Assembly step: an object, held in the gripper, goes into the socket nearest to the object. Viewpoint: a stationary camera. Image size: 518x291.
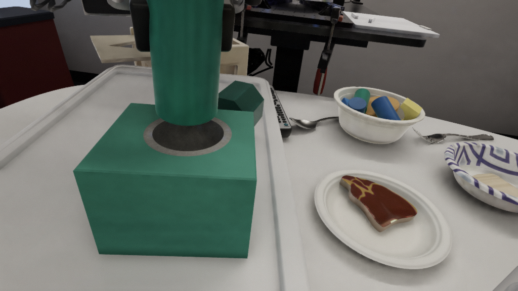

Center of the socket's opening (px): [189, 132]
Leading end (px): [187, 109]
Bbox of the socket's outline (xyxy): [152, 116, 223, 151]
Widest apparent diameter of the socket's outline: 72 px
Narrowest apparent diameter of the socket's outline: 35 px
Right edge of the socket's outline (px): [223, 131]
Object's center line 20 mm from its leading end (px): [186, 71]
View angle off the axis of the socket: 60.2 deg
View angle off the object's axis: 59.0 deg
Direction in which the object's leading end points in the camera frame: [-0.14, 0.79, 0.60]
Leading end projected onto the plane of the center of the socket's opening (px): [188, 128]
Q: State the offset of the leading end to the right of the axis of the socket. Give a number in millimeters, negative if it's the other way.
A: -0.4
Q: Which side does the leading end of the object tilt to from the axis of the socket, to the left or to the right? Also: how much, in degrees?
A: Left, 1.1 deg
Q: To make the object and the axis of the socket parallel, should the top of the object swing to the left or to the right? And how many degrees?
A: Left, 1.1 deg
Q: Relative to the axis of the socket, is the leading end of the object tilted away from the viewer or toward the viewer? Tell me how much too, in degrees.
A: Away, 5.5 deg
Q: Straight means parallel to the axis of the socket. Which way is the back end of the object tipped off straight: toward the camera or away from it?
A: The back end is tipped toward the camera.
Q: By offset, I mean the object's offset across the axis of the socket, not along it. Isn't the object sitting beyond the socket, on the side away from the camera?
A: Yes
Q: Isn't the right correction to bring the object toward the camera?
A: Yes
